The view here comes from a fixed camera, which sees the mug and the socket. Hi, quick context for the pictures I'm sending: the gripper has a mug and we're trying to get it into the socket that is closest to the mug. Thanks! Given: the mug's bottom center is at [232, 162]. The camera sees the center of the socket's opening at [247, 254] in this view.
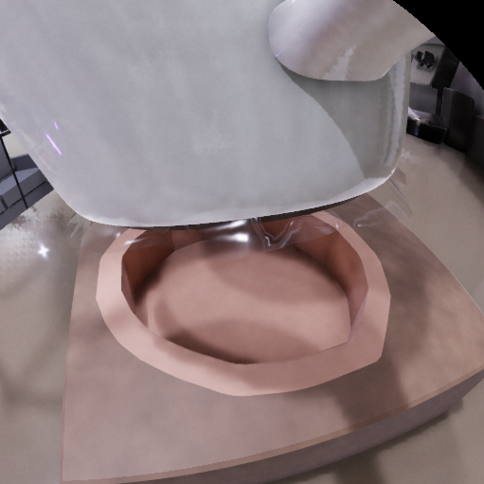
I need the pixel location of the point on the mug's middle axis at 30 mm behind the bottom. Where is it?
[195, 39]
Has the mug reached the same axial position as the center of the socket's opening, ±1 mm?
no
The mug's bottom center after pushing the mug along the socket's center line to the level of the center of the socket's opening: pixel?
[236, 269]
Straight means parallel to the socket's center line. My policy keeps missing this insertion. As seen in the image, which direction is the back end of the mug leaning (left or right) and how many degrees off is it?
Left, 8 degrees
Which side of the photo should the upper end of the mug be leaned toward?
The right.
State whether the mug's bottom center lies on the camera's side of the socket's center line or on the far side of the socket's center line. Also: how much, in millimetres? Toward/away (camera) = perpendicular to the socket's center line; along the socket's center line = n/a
camera's side, 7.6 mm
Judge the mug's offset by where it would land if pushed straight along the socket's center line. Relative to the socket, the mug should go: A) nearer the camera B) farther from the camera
B
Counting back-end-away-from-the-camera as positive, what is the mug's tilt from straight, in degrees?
2 degrees
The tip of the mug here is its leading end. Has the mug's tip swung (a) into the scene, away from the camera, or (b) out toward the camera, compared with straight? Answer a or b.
b
